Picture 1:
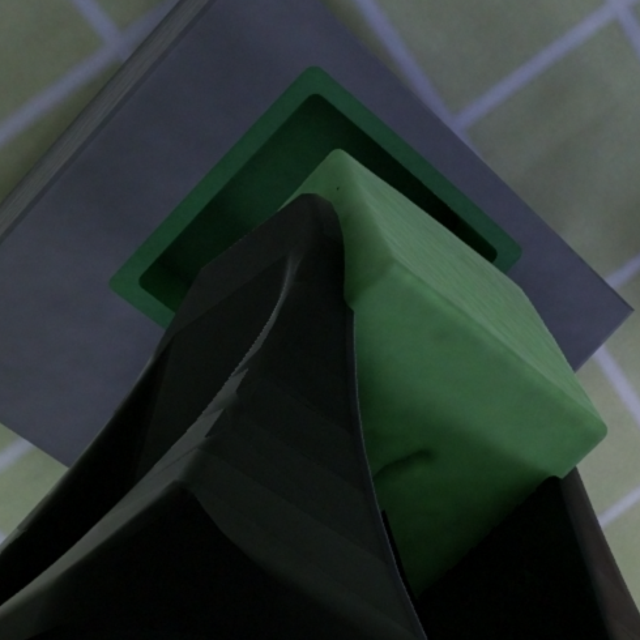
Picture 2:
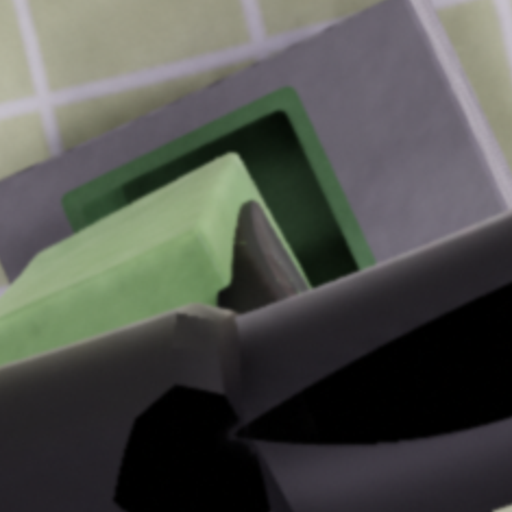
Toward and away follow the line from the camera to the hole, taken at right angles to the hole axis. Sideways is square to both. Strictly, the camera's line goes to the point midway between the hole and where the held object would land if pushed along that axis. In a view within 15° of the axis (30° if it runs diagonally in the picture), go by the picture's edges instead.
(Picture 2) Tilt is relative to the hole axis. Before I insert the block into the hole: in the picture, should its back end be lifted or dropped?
Lifted
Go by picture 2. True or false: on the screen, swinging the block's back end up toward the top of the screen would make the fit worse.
False
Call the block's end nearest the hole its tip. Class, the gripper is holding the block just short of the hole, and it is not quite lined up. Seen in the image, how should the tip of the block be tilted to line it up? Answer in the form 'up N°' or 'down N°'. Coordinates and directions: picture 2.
down 3.3°
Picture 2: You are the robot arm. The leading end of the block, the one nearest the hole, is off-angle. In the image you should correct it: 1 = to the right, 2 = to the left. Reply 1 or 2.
1
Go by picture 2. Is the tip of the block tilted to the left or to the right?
The tip is tilted to the left.
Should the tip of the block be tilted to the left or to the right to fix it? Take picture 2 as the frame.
The tip should be tilted to the right.
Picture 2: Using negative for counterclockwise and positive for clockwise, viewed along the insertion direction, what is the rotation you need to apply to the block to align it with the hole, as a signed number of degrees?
+2.4°
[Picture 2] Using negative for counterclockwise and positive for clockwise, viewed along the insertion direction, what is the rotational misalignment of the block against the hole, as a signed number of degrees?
-2.4°
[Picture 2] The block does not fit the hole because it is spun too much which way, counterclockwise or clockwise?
counterclockwise
